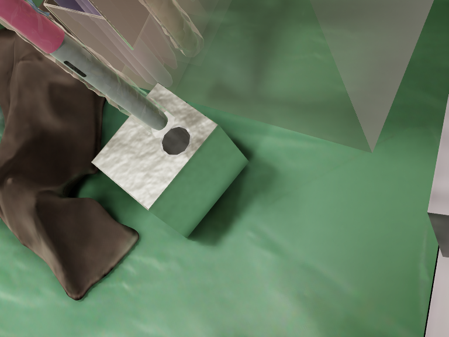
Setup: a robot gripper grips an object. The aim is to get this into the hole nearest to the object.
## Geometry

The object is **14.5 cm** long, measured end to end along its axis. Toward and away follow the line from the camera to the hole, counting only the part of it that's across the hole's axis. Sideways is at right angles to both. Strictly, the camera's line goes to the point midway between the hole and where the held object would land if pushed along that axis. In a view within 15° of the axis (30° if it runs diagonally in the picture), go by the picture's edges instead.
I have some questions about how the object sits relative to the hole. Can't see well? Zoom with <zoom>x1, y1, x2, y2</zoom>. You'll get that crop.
<zoom>60, 40, 240, 220</zoom>
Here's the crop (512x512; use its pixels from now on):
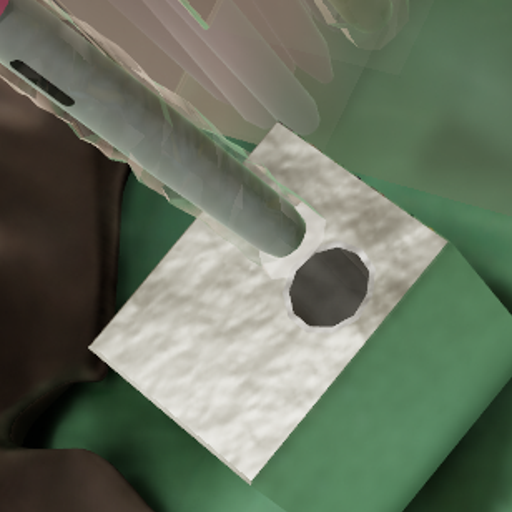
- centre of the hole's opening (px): [329, 287]
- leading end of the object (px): [291, 240]
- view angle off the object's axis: 51.7°
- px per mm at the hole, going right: 5.0
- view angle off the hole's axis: 34.1°
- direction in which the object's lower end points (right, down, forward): [0.57, 0.43, 0.70]
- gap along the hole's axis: 2.42 cm
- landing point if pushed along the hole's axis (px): [341, 290]
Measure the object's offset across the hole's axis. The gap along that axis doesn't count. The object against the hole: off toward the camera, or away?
toward the camera
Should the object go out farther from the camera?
Yes
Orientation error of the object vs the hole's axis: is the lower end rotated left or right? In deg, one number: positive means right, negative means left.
6.4
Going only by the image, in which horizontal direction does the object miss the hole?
Rightward
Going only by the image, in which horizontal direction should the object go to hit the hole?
Leftward
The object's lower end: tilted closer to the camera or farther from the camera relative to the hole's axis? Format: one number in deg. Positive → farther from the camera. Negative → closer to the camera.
-15.6
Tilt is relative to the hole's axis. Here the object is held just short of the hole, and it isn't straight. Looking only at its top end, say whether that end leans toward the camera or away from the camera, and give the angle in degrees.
Away from the camera, 15.6°
